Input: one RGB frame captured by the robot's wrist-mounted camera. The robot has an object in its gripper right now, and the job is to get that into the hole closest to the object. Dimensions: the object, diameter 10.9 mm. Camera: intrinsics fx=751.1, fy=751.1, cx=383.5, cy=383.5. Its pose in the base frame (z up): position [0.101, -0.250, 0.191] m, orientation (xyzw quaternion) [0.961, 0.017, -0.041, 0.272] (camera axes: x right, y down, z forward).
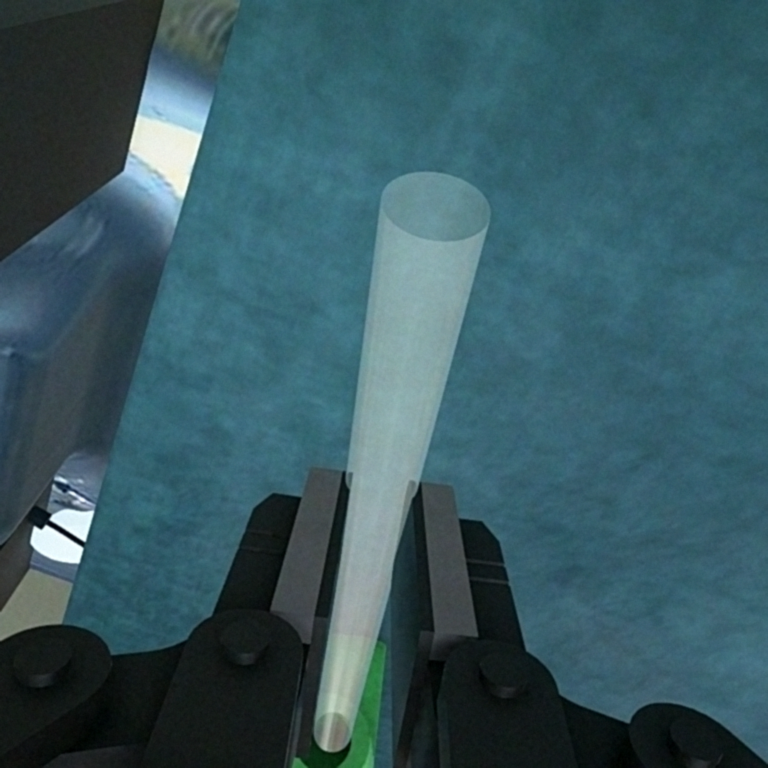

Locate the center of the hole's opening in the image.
[323, 740]
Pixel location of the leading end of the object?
[332, 731]
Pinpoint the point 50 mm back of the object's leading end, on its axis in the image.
[343, 675]
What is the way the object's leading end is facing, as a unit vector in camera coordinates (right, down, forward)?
[-0.11, 0.63, 0.77]
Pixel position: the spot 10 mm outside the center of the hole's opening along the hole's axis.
[320, 733]
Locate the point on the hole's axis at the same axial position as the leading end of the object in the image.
[322, 737]
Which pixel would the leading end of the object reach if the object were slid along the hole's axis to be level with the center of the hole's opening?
[333, 735]
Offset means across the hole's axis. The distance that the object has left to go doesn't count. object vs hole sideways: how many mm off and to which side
3.0 mm, right
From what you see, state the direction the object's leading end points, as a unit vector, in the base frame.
[-0.12, -0.94, -0.31]
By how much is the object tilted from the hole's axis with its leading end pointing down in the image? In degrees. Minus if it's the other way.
2
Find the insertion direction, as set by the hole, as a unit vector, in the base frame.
[0.00, -0.93, -0.36]
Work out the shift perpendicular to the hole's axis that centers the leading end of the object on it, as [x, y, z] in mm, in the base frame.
[-2.9, -0.7, 1.7]
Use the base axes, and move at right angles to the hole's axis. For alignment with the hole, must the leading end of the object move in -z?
No
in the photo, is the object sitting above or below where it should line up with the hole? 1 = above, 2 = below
1
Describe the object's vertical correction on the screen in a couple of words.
Move it down
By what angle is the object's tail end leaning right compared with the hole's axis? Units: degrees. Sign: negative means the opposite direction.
7
